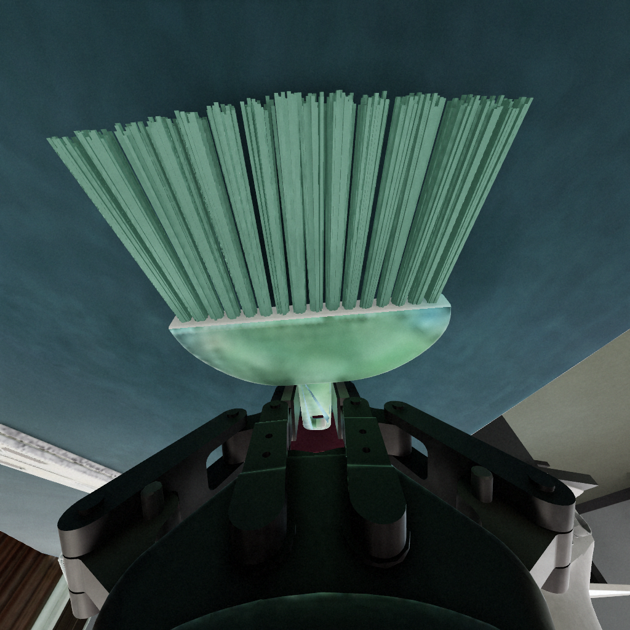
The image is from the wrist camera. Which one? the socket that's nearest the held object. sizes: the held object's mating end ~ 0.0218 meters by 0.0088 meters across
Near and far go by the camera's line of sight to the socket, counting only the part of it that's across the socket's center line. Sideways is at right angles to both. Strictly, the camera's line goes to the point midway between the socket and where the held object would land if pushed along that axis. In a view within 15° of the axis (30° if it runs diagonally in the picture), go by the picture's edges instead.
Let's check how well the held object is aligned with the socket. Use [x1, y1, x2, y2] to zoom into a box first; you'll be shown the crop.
[250, 330, 410, 490]
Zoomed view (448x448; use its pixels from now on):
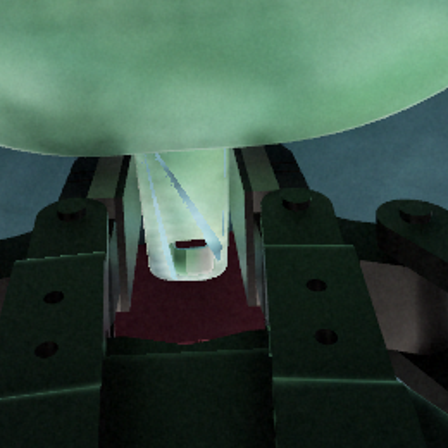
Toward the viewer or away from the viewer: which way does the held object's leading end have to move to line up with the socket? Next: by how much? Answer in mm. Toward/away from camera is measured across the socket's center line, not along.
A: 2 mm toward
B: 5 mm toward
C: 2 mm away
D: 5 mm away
B
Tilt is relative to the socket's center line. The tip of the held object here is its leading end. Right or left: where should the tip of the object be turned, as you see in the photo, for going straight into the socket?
right
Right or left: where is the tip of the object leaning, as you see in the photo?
left
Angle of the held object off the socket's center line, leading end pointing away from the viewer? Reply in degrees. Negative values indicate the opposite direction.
11
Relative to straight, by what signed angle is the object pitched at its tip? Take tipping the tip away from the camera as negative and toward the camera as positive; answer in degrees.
-11°
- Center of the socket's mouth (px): (173, 367)
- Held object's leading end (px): (189, 266)
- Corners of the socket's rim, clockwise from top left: (133, 348), (214, 338), (217, 387), (131, 397)
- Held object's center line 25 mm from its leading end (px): (188, 227)
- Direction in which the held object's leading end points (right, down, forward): [0.03, 0.74, 0.67]
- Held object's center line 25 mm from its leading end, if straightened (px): (169, 219)
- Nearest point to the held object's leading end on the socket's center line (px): (144, 314)
